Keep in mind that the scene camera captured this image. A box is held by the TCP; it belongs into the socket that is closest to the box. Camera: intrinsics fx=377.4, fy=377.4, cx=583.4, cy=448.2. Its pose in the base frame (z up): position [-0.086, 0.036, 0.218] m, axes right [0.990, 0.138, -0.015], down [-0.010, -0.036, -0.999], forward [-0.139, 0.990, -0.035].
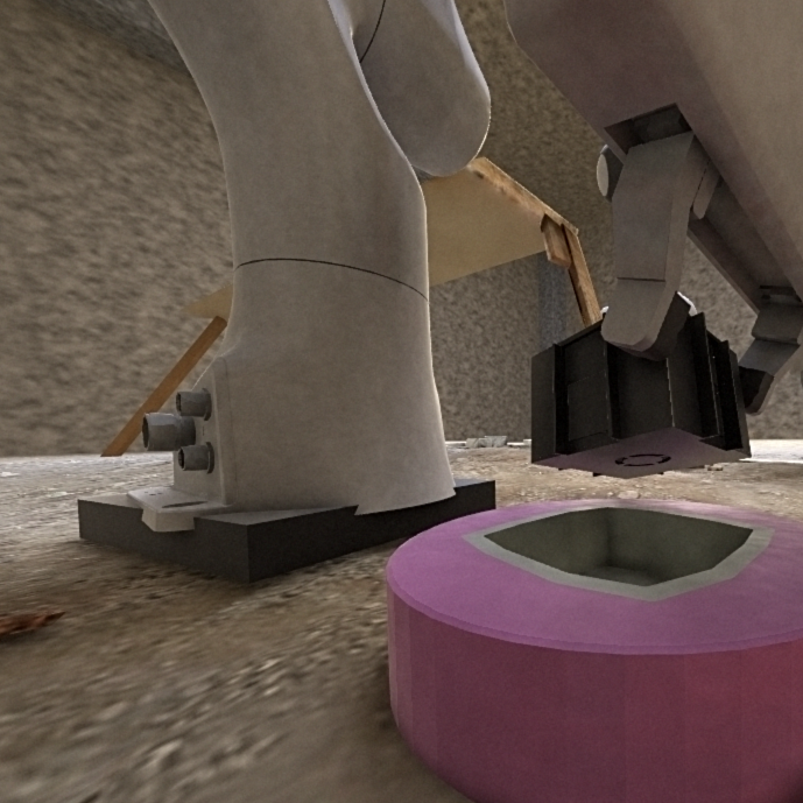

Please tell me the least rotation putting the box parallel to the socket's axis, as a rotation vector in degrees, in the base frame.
[16, 3, 0]
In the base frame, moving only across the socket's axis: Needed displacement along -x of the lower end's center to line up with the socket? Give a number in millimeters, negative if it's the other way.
8.2
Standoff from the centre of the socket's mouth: 22.4 mm
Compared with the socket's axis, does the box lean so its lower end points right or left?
Right
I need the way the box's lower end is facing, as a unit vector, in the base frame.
[0.06, -0.27, -0.96]
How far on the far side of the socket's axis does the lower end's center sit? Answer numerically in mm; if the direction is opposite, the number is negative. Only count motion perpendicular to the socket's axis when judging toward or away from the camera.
26.6
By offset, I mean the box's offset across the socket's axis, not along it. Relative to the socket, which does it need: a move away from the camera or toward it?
toward
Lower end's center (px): [642, 460]
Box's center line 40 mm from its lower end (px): [635, 368]
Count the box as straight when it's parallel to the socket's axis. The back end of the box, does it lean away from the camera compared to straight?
Yes
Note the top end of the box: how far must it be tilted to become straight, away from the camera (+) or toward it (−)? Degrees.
-16°
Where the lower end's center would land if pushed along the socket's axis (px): [643, 516]
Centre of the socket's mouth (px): [619, 532]
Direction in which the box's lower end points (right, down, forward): [0.04, 0.97, -0.24]
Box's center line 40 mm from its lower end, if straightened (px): [641, 359]
